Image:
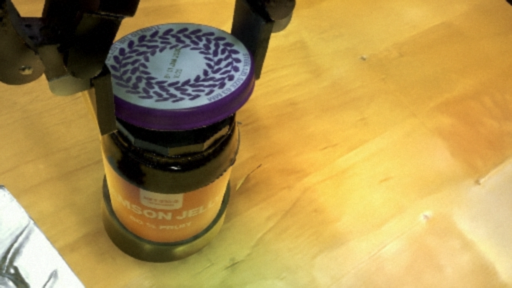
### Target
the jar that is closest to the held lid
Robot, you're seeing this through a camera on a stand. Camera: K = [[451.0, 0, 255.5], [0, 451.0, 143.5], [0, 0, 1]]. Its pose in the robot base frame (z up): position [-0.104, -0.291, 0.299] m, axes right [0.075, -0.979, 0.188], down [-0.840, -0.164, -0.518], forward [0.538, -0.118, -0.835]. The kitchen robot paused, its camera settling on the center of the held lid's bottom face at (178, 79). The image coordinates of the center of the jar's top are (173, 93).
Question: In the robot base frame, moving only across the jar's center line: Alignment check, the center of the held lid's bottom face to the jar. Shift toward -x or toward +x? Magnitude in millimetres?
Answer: 4 mm +x

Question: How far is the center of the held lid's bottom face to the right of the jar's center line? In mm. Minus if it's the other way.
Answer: 2

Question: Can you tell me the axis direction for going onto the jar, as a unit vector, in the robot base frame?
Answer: [0.00, 0.00, -1.00]

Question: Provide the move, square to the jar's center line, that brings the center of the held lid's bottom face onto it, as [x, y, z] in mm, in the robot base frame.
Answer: [4.2, 2.4, 0.0]

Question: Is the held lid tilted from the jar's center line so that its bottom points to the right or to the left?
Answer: right

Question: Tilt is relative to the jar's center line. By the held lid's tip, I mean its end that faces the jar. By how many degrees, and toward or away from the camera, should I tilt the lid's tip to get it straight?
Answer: 14 degrees, away from the camera.

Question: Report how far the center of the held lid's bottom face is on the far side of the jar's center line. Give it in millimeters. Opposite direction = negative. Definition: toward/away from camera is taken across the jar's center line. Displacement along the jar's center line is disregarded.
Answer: -4

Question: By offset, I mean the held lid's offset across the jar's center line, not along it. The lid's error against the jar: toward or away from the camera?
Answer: Toward

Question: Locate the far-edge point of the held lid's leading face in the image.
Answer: (183, 38)

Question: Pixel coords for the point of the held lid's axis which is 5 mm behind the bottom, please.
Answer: (177, 69)

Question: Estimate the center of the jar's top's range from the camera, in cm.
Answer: 21.4 cm

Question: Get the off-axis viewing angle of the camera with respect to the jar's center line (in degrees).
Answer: 38

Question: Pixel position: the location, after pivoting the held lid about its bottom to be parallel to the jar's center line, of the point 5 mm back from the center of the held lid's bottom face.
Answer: (179, 71)

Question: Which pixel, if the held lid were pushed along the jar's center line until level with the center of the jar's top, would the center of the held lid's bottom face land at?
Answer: (177, 100)
